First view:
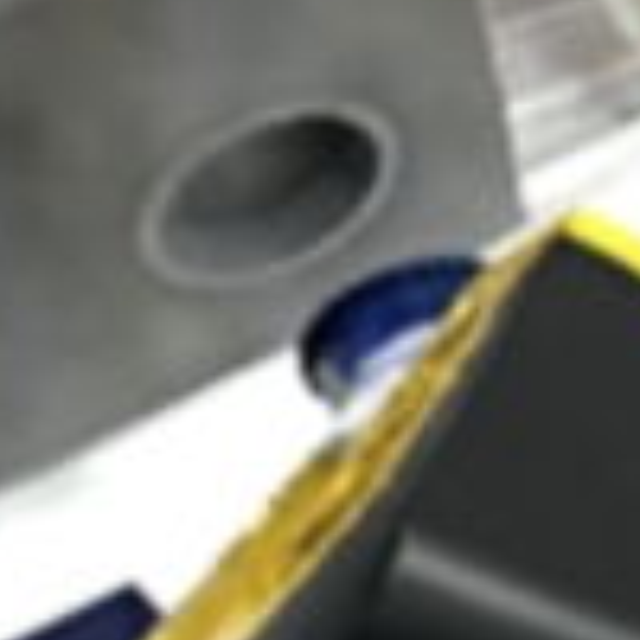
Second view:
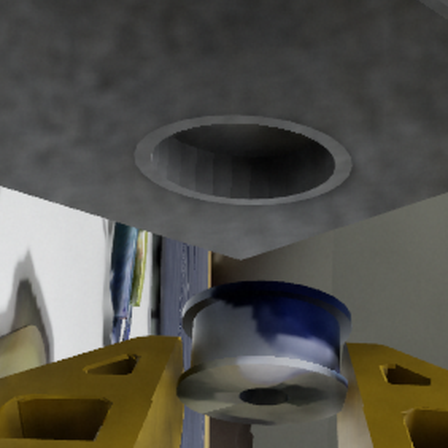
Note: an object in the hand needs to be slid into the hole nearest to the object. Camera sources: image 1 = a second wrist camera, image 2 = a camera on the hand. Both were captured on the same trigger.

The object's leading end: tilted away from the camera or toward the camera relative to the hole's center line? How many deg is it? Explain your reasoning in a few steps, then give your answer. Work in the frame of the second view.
If it were straight, the object would be seen about 75° from end-on
It's seen about 65° from end-on
Its rear end leans 75 - 65 = 10° toward the camera, so its leading end points away from the camera
Final answer: Away, 10°
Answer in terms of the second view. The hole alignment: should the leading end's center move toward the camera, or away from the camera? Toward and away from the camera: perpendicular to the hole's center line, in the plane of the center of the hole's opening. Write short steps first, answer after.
The second view: leading end at (267,319), hole at (244,164)
The first view: leading end at (412,332), hole at (271,199)
Let g be the gap along the axis, d the offset away from the second view's camera, and s the offset to the right in the second view
s ≈ 3.5 mm
In the second view it looks 19.6 mm out along the axis: 0.92 g + 0.4 d - 0.01 s = 19.6
In the first view it looks 5.7 mm across the axis (right is positive): 0.65 d + 0.76 s = 5.7
Solving: g = 19.3 mm, d = 4.7 mm
Final answer: Toward
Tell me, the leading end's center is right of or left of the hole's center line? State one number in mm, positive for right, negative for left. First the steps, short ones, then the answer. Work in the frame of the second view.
Leading end at (267,319), hole at (244,164)
Gap along the axis ≈ 19.3 mm
Pushed straight in, it lands at (270,180)
Its miss has a component of 26.9 px right
Scale that way ≈ 7.6 px/mm
Offset = 26.9 / 7.6 = 3.5 mm
Final answer: +3.5
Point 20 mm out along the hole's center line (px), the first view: (357,361)
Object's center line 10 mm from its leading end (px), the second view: (264,391)
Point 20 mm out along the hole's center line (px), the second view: (239,313)
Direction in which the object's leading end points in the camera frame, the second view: [0.01, -0.92, 0.39]
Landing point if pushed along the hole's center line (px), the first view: (326,179)
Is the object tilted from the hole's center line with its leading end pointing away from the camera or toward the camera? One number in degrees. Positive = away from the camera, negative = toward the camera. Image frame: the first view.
+7
